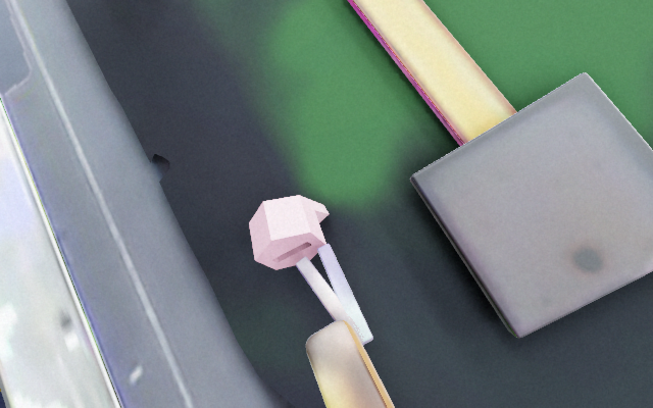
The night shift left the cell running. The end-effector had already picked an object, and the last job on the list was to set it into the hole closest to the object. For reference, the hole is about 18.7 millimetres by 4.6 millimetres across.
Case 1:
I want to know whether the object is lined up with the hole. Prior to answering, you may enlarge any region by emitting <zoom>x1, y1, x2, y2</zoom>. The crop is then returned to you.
<zoom>210, 150, 450, 390</zoom>
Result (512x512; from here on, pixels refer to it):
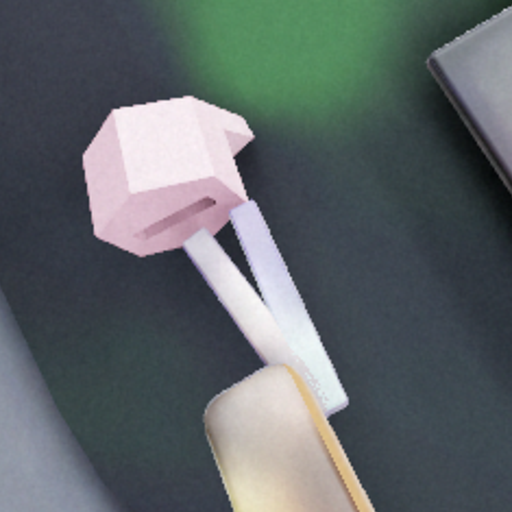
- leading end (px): (217, 220)
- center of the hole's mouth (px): (174, 219)
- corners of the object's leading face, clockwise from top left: (178, 237), (251, 195), (255, 203), (183, 244)
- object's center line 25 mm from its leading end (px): (269, 325)
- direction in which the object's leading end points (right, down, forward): [-0.40, -0.61, 0.68]
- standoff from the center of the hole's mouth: 3.3 mm
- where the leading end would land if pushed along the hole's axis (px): (213, 206)
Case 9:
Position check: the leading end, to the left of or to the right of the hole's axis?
right
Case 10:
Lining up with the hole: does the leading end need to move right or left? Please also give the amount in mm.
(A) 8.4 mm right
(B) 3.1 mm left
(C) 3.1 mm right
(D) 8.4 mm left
D
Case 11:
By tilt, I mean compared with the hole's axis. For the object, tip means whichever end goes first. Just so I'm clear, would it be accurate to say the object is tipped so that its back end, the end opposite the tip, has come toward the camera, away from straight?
Yes
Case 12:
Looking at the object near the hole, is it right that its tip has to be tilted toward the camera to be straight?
Yes
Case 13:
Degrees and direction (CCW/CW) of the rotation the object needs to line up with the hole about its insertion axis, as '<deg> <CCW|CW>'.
11.3 CCW
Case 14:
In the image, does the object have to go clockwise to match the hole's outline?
No.
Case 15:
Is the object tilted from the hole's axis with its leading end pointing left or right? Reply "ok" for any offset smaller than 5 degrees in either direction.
left
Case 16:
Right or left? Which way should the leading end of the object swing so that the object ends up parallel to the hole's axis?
right
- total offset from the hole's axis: 8.4 mm
